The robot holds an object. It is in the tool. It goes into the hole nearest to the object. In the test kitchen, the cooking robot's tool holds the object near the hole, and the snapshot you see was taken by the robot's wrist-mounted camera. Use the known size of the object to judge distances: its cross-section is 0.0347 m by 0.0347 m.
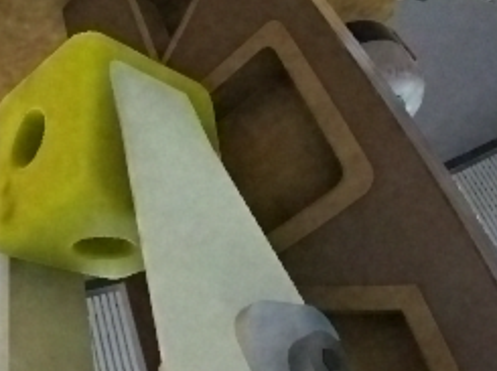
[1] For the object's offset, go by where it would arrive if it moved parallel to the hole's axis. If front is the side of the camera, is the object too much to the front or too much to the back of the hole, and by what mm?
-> Too much to the back, 9 mm.
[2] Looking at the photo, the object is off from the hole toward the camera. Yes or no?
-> No
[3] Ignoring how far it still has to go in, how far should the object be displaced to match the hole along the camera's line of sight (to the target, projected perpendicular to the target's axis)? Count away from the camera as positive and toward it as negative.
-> -9 mm
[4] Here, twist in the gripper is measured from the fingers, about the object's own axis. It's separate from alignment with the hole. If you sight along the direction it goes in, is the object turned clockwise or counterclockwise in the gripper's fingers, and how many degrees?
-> Clockwise, 11 degrees
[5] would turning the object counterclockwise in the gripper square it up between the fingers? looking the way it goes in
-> yes
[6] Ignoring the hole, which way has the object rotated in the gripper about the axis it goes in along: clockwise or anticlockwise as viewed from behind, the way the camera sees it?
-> clockwise
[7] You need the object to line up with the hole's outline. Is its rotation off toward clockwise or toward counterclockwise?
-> It's off toward clockwise.
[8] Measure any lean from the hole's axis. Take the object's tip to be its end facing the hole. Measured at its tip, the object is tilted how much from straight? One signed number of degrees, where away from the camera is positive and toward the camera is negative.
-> -5°
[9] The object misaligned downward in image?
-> Yes
